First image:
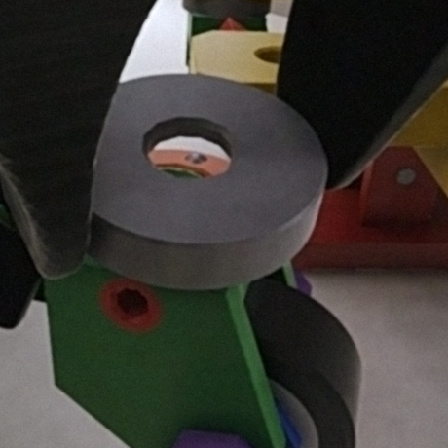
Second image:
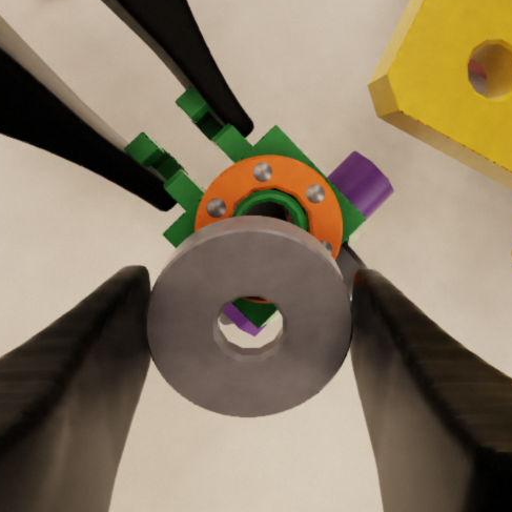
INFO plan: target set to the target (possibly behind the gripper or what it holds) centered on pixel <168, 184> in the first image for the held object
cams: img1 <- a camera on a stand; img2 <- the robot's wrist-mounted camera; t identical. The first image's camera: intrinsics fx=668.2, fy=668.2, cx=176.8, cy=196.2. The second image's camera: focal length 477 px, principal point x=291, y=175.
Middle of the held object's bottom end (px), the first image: x=186, y=191
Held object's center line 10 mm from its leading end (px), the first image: x=190, y=148
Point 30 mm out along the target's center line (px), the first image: x=170, y=45
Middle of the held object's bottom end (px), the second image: x=251, y=306
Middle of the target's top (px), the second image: x=271, y=229
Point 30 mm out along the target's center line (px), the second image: x=284, y=244
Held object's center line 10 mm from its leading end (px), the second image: x=250, y=327
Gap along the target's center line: 9 mm
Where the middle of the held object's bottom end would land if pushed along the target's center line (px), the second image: x=249, y=297
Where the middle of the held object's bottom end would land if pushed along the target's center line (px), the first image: x=185, y=231
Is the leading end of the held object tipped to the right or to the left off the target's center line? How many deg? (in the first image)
Left, 2 degrees
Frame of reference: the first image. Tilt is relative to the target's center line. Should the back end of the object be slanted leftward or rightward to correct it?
It should be slanted leftward.
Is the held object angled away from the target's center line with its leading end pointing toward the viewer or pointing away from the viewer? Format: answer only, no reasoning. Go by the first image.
Away
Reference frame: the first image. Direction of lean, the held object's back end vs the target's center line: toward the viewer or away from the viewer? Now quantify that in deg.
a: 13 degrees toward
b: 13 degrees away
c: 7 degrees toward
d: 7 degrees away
a
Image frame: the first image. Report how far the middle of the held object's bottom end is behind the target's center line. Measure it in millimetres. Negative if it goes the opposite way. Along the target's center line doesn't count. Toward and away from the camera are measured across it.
-18
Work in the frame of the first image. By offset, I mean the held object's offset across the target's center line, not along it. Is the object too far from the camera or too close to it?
Too close to the camera, by 18 mm.
